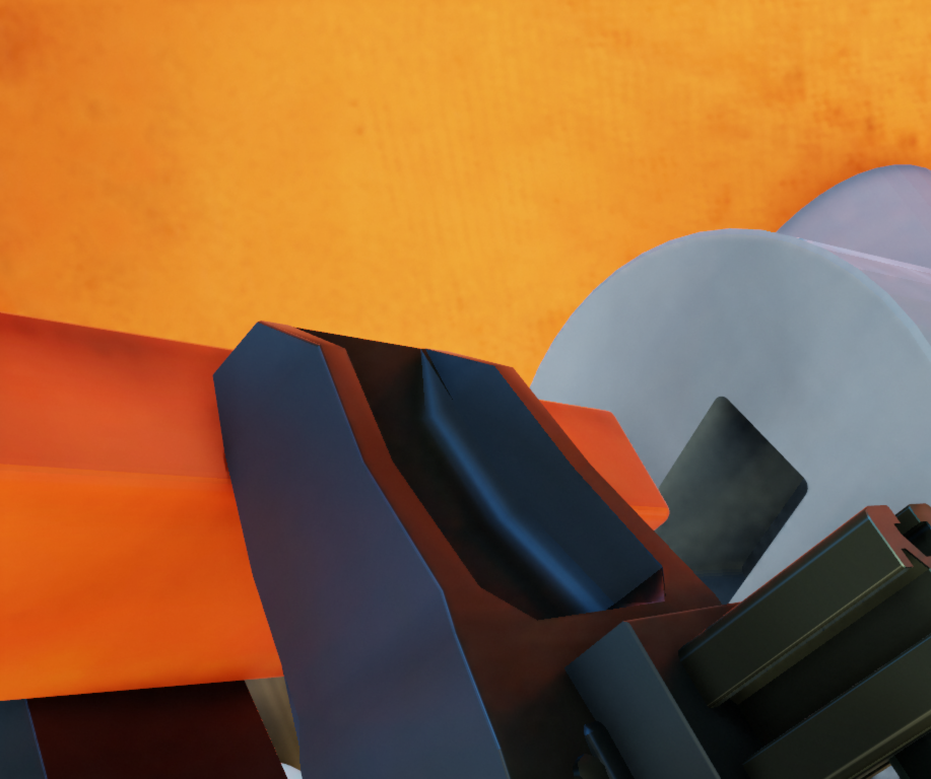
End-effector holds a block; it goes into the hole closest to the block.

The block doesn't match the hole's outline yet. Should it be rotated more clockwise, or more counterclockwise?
It should be rotated more counterclockwise.
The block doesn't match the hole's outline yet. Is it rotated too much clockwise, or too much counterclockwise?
It's rotated too much clockwise.
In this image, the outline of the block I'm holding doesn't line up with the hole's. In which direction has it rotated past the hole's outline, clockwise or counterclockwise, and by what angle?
Clockwise, 13°.
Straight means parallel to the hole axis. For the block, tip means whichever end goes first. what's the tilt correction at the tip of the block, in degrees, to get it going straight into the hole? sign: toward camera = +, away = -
+9°
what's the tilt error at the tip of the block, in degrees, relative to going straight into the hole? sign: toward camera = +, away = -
-9°
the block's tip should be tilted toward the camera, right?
yes
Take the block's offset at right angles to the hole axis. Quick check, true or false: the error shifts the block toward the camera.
True
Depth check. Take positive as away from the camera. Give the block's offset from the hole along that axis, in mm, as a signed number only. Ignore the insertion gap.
-6
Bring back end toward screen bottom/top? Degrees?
Toward screen bottom, 2°
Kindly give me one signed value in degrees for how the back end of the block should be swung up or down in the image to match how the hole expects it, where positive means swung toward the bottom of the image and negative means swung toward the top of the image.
+2°
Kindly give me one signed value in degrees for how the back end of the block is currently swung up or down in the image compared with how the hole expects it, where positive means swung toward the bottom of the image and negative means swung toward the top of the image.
-2°
